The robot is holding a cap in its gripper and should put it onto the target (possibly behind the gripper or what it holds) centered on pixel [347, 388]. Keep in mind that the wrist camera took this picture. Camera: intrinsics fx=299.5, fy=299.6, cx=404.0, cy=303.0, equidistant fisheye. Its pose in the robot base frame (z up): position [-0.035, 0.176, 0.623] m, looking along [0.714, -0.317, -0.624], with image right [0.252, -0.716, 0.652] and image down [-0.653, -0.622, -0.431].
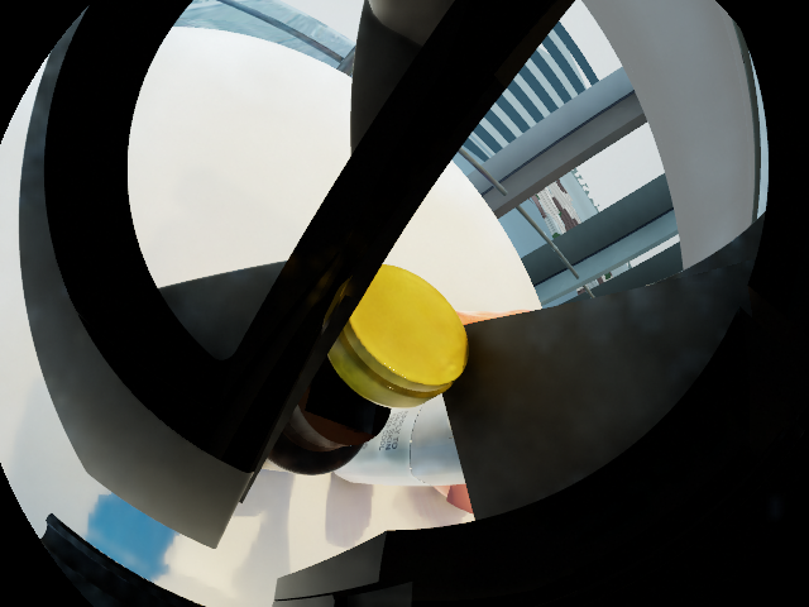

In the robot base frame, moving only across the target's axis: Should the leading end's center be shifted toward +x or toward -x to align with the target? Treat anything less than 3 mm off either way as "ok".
-x
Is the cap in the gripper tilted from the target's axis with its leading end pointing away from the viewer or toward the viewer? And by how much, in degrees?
away, 1.0 deg
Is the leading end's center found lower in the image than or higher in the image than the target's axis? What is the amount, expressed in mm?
higher, 6.1 mm
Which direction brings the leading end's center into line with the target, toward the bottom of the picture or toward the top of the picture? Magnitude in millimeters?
down, 6.1 mm
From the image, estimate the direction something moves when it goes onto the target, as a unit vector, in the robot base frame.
[0.00, 0.00, -1.00]
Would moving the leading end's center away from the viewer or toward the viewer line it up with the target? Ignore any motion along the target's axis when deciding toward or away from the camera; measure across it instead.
toward
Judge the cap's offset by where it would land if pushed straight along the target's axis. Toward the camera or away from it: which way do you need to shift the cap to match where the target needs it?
Toward
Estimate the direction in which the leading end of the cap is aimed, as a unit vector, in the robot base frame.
[-0.10, -0.19, -0.98]
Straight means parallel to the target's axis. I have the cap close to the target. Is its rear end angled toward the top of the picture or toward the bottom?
Top
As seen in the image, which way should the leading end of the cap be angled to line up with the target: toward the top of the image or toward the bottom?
top
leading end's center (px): [387, 344]
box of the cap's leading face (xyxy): [322, 291, 442, 409]
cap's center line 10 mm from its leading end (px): [405, 325]
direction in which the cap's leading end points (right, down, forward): [-0.53, 0.60, 0.60]
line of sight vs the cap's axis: 45.4 deg
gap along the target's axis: 7.3 mm
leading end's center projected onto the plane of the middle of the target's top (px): [373, 352]
